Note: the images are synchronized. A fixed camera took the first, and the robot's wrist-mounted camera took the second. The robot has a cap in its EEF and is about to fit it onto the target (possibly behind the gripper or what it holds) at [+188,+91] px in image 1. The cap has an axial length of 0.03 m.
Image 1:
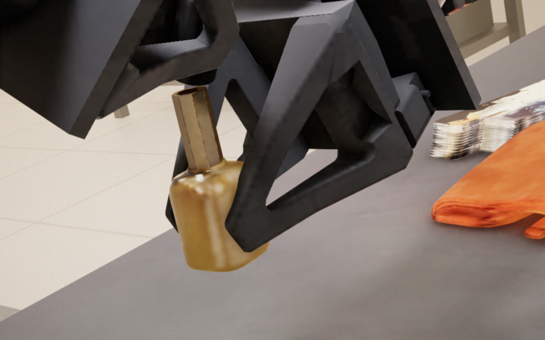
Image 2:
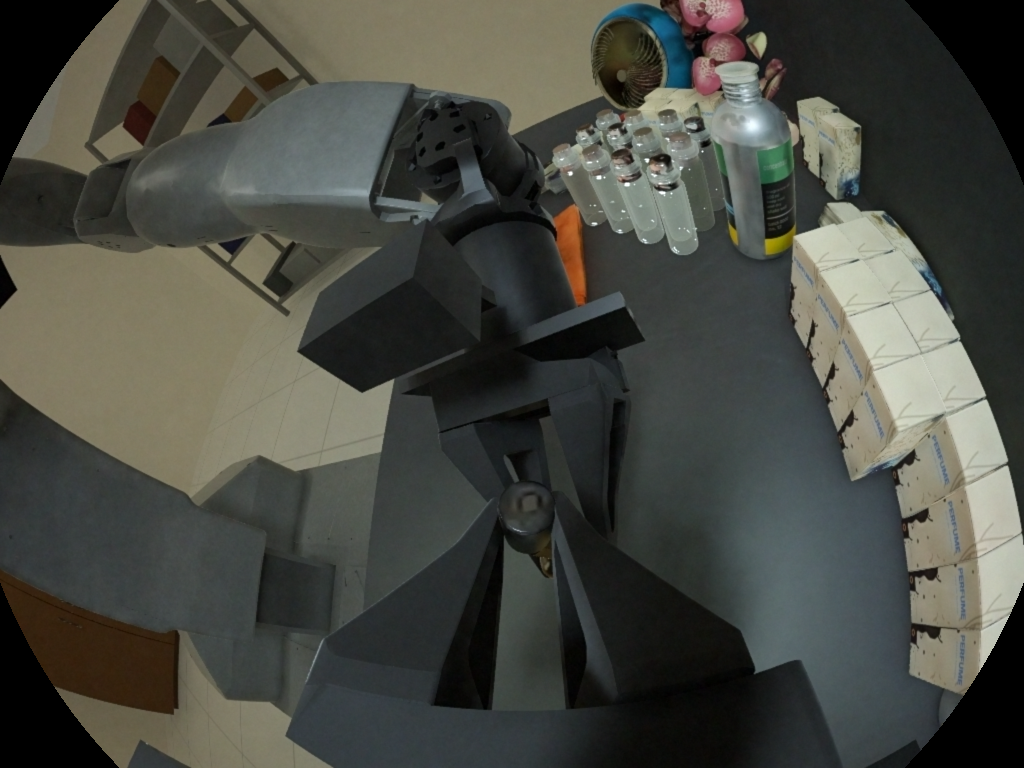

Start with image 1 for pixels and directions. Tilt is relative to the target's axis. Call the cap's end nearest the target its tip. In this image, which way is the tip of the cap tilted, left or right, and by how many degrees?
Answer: Left, 20 degrees
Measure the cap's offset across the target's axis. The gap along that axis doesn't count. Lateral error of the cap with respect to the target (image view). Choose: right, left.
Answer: Right
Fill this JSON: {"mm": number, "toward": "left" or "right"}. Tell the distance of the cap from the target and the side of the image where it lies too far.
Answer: {"mm": 2.0, "toward": "right"}
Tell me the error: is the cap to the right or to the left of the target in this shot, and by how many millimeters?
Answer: To the right, 2.0 millimeters
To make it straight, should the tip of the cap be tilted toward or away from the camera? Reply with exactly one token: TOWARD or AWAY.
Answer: TOWARD
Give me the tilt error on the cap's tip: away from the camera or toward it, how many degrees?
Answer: Away from the camera, 18°
